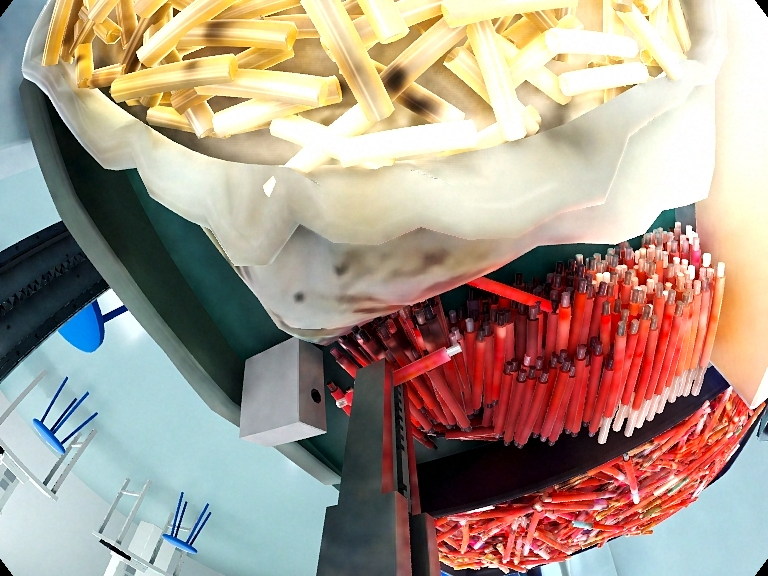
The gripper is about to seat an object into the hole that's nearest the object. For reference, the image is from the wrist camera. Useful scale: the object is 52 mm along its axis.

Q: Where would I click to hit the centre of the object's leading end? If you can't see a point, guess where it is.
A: (337,404)

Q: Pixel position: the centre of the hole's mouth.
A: (316,395)

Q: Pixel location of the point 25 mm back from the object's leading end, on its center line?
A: (393,379)

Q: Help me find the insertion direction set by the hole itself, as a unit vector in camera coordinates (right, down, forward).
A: [-0.87, 0.42, 0.27]

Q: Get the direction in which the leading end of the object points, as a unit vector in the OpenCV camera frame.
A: [-0.86, 0.48, 0.19]

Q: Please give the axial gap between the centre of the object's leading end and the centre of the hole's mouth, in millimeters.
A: 11

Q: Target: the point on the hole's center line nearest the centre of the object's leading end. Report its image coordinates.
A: (337,388)

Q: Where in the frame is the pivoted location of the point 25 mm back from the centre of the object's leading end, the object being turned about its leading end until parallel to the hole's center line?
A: (394,384)

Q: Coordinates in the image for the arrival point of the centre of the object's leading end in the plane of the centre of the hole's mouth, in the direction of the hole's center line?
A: (314,411)

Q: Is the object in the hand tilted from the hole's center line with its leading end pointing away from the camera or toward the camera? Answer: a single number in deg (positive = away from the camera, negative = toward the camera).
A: -4

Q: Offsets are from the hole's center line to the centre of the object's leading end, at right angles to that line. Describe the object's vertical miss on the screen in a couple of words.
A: Too far down

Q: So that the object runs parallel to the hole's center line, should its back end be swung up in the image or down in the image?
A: down

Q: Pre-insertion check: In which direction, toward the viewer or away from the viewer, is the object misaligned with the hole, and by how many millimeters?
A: Toward the viewer, 5 mm

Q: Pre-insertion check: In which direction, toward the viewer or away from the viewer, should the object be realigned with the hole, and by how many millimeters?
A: Away from the viewer, 5 mm
